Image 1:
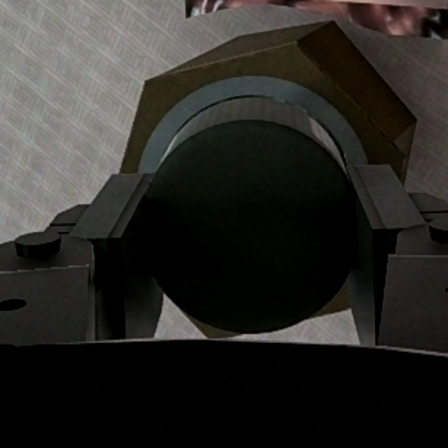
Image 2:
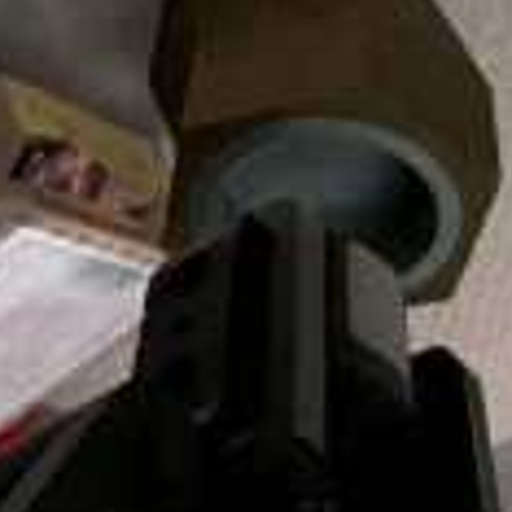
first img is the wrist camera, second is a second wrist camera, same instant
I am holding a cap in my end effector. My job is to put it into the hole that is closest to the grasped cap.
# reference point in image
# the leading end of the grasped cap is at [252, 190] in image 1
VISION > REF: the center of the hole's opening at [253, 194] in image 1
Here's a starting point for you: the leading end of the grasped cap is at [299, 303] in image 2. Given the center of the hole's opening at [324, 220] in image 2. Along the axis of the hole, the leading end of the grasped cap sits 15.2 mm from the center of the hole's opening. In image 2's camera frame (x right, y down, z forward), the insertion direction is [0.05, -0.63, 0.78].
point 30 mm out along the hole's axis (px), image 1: [246, 230]
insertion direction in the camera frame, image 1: [0.04, -0.03, 1.00]
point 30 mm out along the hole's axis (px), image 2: [314, 383]
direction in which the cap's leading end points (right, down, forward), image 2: [0.00, -0.59, 0.81]
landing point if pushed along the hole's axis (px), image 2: [305, 226]
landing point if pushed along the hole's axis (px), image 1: [255, 175]

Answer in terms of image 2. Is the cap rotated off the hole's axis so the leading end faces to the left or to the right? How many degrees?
2 degrees left

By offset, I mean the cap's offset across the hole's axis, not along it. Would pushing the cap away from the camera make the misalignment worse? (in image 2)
Yes

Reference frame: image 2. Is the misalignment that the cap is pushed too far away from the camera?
Yes

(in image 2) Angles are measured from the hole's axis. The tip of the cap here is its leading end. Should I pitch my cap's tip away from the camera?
No.

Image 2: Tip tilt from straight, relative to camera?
3° away from the camera.

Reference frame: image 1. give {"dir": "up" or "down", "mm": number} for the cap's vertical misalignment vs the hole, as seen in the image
{"dir": "up", "mm": 3.4}
